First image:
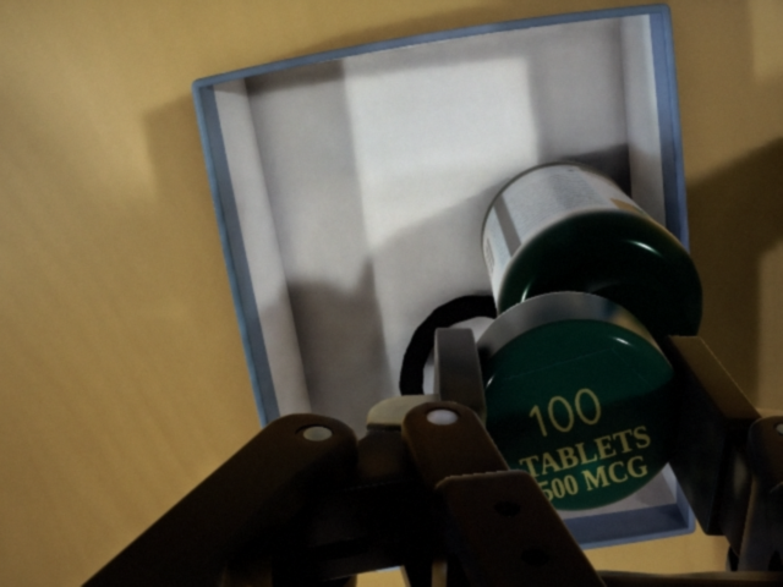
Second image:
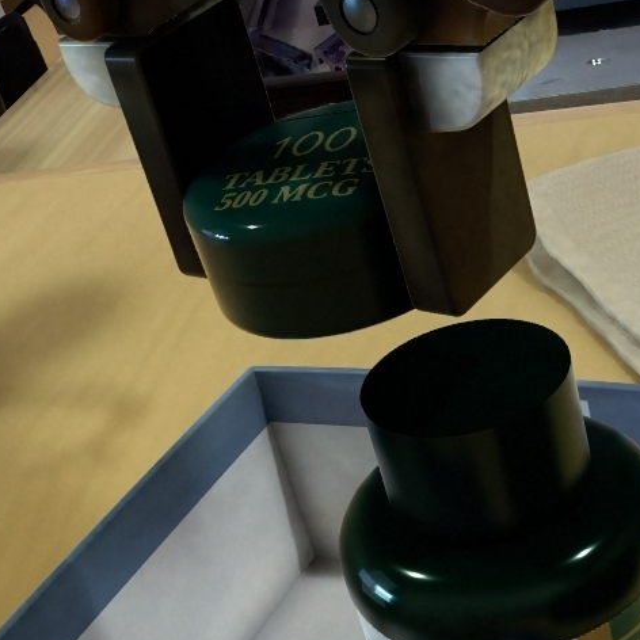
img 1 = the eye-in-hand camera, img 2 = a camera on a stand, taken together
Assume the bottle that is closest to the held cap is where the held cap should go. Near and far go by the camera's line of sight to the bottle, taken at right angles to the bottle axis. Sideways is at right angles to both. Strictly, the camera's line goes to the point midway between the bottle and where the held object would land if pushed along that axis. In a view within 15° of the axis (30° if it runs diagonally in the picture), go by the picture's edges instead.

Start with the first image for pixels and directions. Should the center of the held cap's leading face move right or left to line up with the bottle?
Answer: Right

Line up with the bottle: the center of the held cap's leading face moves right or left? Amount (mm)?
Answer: Right, 14.2 mm

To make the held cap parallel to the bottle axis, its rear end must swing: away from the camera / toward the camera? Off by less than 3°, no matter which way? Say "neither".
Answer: neither

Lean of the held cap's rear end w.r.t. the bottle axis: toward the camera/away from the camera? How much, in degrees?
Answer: Away, 1°

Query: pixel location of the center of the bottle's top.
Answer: [622, 350]

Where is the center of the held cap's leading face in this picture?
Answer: [562, 381]

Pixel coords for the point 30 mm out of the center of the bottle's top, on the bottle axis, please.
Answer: [657, 410]

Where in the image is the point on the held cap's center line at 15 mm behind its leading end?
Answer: [573, 416]

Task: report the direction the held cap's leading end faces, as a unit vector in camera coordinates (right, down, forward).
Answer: [0.05, -0.34, 0.94]

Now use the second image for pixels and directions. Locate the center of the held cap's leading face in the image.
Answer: [349, 266]

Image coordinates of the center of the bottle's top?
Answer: [463, 374]

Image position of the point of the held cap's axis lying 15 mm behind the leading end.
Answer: [321, 174]

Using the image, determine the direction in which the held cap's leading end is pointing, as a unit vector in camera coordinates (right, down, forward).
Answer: [0.27, 0.81, 0.52]

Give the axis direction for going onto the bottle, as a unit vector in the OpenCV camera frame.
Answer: [0.24, 0.82, 0.51]

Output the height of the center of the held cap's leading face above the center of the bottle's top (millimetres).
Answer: 16.4 mm

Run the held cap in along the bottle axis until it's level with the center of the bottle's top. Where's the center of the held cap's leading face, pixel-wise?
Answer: [376, 361]

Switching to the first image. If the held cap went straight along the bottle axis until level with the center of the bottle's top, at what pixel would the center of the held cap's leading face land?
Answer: [551, 351]

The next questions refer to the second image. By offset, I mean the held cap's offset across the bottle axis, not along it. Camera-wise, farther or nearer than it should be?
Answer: Farther

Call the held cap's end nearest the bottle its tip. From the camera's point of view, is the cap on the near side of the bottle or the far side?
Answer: The far side.

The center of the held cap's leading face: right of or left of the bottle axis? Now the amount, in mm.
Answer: Left, 12.0 mm

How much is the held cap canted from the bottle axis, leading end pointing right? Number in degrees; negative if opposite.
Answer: 1
